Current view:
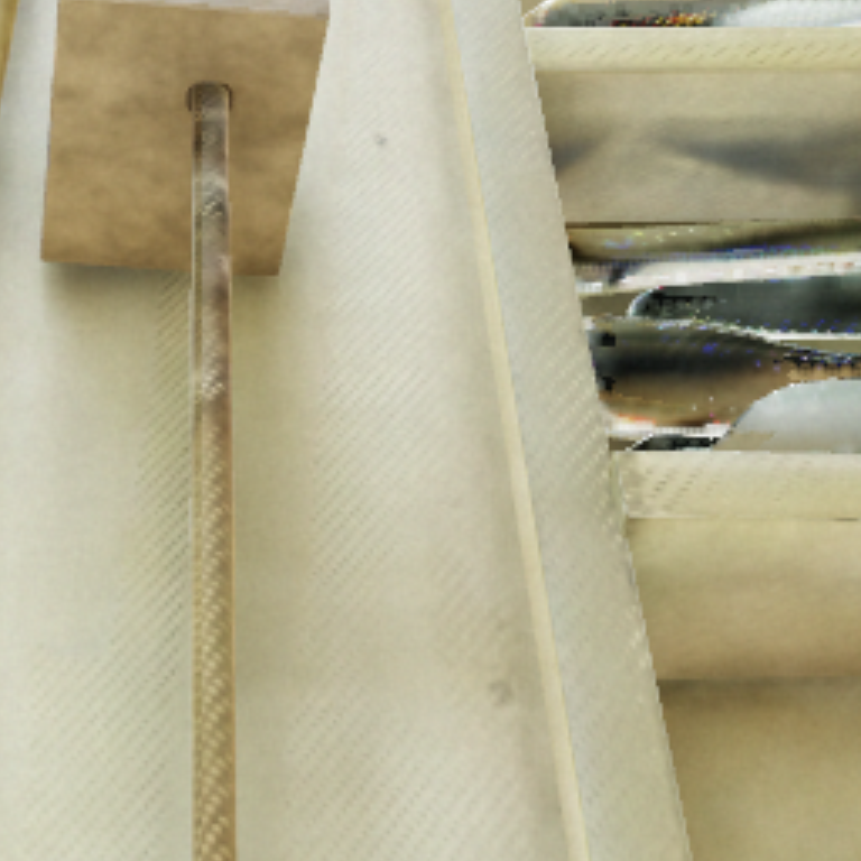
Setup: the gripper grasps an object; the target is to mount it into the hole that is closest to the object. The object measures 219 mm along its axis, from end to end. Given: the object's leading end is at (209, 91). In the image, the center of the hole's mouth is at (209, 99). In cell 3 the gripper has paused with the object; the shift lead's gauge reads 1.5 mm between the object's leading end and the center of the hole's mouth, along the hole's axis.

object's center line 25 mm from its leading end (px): (210, 209)
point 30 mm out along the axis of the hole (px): (211, 243)
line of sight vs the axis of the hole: 42°
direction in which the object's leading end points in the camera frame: [-0.01, -0.69, 0.72]
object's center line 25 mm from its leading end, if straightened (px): (210, 211)
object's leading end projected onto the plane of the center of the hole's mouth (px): (209, 85)
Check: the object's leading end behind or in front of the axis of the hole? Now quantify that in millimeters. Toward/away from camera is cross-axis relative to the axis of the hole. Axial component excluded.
3 mm in front
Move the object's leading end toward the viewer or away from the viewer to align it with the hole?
away
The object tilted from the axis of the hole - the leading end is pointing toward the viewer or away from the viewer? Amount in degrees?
1° away
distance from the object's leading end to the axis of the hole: 3 mm
